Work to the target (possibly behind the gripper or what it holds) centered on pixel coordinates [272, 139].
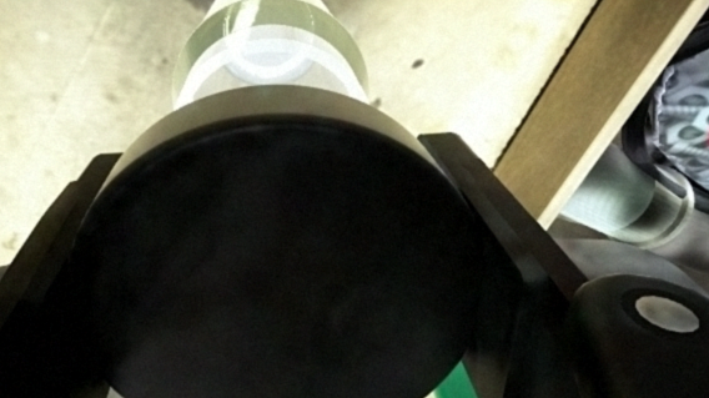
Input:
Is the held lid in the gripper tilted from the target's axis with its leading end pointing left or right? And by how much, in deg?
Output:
0.9° left
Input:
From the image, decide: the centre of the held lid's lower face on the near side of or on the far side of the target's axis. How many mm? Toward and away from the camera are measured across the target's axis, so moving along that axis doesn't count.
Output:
2.7 mm to the far side
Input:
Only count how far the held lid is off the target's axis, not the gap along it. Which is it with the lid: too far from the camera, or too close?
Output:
Too far from the camera, 2.7 mm.
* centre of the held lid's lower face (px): [274, 256]
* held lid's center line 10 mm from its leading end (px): [277, 307]
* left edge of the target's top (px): [170, 143]
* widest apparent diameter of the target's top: 203 px
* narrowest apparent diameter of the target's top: 184 px
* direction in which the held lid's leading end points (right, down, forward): [-0.01, -0.41, 0.91]
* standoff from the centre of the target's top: 33.1 mm
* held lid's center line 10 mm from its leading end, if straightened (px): [276, 309]
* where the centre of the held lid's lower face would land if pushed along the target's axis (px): [271, 151]
